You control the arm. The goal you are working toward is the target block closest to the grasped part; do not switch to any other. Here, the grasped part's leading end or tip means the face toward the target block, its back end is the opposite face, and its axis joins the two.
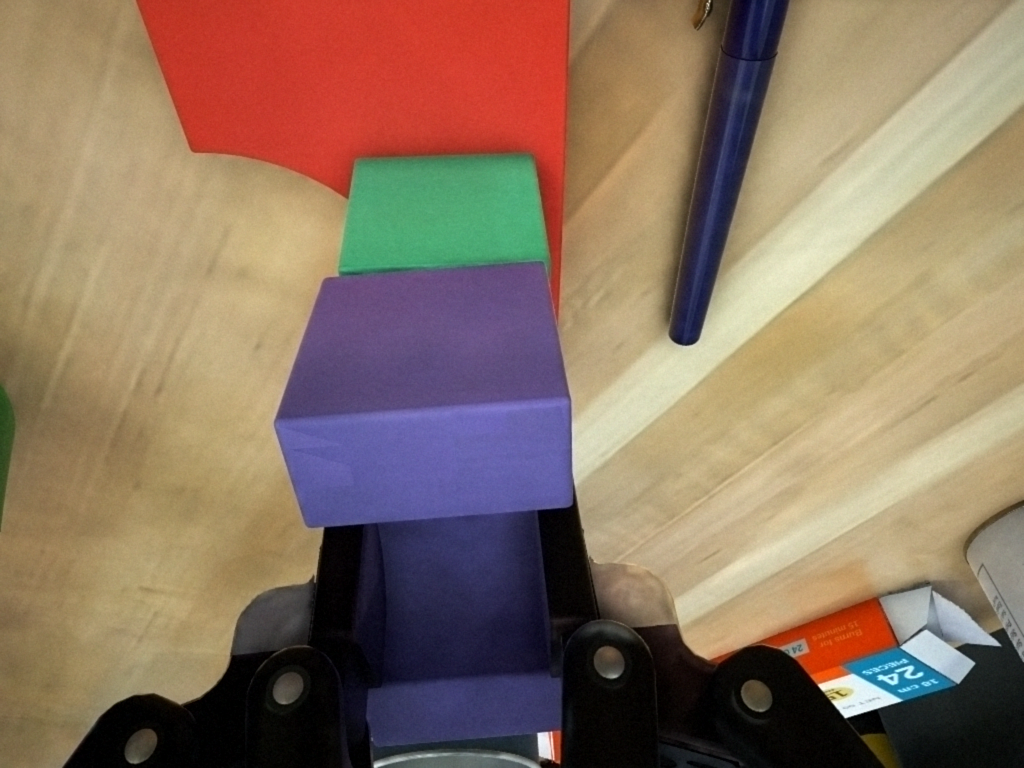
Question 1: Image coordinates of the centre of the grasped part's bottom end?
(457, 442)
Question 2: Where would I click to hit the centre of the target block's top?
(459, 410)
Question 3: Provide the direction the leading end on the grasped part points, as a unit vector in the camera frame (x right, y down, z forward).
[-0.06, -0.57, 0.82]
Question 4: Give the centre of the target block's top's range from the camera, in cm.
15.2 cm
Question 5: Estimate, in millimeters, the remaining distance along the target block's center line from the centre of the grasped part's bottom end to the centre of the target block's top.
9.7 mm
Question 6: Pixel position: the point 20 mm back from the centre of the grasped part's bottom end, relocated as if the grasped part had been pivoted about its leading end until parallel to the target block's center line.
(457, 530)
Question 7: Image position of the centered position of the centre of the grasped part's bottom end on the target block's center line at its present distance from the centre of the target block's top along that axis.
(459, 447)
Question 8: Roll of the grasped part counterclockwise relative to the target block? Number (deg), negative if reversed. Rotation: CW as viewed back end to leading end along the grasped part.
2
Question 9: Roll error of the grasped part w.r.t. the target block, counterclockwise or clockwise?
counterclockwise
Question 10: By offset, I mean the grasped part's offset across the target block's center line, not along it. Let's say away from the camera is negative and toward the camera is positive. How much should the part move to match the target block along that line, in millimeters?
-1.6 mm
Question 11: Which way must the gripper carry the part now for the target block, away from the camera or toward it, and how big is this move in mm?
Away from the camera, 1.6 mm.
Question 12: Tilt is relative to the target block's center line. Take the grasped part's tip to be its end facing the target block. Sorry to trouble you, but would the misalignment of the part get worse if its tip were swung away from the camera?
Yes
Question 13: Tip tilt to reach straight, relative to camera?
12° toward the camera.
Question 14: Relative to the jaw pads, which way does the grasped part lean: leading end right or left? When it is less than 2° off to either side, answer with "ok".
ok
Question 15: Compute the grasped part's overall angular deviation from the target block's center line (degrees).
12
